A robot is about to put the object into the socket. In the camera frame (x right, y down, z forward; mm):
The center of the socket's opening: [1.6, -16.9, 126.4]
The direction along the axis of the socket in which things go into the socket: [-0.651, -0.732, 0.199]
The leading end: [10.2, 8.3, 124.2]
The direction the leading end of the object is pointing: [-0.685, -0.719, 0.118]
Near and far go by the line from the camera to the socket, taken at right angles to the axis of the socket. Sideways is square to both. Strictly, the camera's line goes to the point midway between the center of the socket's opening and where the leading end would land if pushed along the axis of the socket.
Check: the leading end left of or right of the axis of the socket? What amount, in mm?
Left, 10.5 mm

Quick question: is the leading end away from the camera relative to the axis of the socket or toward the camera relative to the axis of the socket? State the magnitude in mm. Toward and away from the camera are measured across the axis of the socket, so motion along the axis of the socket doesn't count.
Away, 2.1 mm

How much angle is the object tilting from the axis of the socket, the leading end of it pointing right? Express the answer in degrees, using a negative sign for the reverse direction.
-1.6

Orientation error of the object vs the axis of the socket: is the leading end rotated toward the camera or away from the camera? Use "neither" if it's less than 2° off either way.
Toward
